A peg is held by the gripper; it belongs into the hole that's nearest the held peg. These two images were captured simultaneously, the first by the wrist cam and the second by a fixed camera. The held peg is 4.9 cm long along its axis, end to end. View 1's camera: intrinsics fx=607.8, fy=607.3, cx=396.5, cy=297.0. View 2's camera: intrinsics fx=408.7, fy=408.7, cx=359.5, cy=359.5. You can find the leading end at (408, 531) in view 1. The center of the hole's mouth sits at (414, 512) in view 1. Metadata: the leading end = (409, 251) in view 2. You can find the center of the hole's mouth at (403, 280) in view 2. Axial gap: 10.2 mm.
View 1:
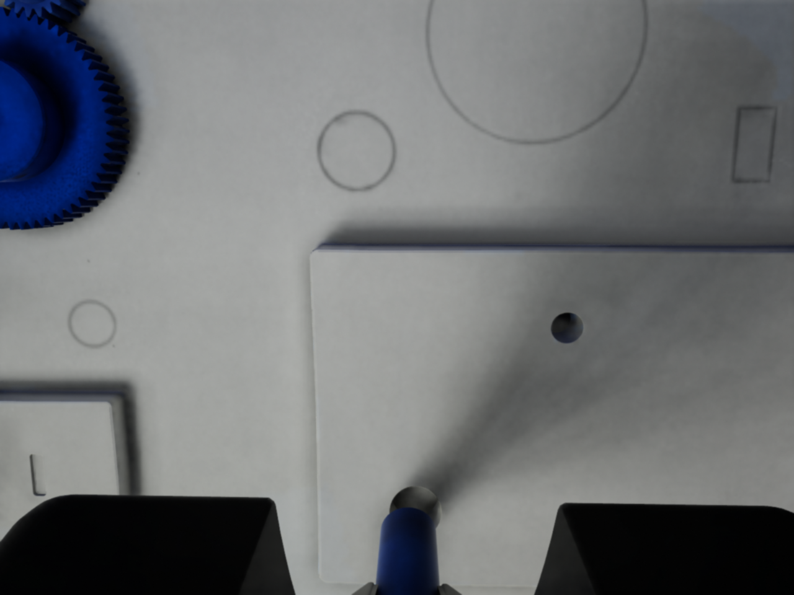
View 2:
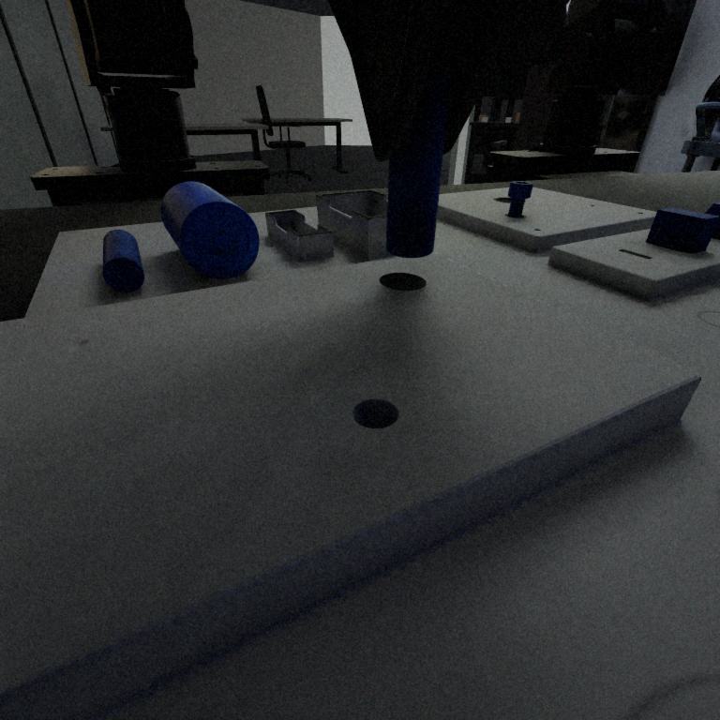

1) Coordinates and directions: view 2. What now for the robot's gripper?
Move the peg 1.4 mm to the left and 1.2 mm nearer to the camera. Then guide it straight in.

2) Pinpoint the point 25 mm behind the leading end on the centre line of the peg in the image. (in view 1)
(407, 585)

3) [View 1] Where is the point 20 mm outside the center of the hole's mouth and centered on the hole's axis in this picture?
(414, 550)

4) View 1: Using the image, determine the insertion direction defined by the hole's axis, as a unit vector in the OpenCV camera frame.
[0.03, -0.17, 0.99]

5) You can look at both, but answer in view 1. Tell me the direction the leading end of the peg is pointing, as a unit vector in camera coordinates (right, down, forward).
[0.02, -0.16, 0.99]

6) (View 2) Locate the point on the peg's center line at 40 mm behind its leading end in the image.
(419, 112)

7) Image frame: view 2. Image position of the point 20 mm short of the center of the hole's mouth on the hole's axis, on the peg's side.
(407, 221)

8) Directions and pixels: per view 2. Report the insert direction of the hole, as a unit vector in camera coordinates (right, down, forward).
[0.00, 0.85, 0.53]

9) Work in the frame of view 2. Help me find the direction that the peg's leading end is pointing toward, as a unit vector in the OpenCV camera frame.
[0.00, 0.84, 0.54]

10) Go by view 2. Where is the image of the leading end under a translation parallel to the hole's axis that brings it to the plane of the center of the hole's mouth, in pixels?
(407, 279)

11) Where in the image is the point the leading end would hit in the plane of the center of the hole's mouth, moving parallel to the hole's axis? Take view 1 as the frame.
(408, 513)

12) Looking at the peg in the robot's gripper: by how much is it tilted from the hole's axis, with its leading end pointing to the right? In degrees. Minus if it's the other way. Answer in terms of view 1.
-0.3

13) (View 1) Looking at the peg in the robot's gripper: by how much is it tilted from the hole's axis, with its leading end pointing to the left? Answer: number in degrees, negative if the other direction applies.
0.3
